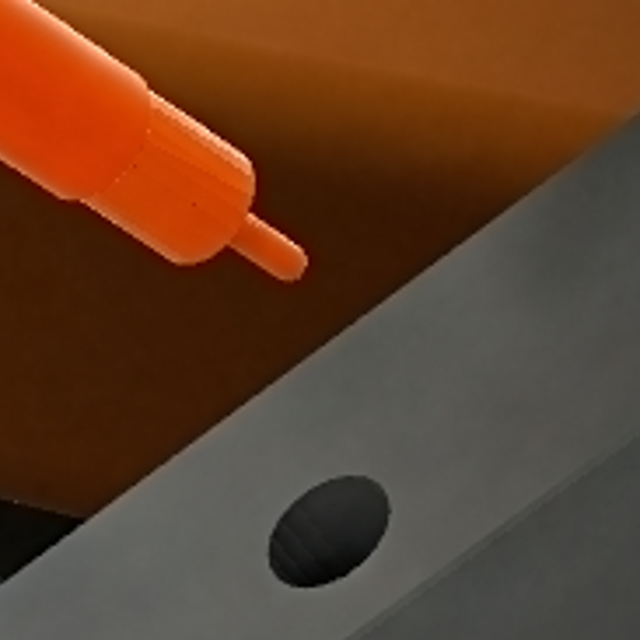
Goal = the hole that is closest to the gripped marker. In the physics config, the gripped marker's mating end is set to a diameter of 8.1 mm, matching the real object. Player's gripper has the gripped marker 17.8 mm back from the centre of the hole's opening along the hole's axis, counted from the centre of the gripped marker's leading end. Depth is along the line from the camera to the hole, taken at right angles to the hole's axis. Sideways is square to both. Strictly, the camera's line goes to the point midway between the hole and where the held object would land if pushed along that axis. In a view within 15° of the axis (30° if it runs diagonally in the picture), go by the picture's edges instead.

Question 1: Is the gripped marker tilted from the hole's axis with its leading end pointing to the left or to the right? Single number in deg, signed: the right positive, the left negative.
14

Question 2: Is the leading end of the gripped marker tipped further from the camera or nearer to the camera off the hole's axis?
further

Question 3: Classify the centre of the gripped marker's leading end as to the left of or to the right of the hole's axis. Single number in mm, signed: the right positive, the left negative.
9.2

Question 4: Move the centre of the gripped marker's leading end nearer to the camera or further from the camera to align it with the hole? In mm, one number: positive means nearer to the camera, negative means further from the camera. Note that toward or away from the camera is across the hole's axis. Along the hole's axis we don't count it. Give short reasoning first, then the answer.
Leading end at (299, 270), hole at (328, 531)
Gap along the axis ≈ 17.8 mm
Pushed straight in, it lands at (426, 432)
Its miss has a component of 17.2 px further from the camera
Scale that way ≈ 9.79 px/mm
Offset = 17.2 / 9.79 = 1.8 mm
So: 1.8
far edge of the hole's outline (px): (301, 495)
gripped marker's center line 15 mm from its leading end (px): (150, 169)
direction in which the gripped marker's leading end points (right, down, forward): [0.69, 0.37, 0.62]
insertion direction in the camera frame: [0.54, 0.56, 0.63]
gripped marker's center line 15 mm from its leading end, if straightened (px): (186, 124)
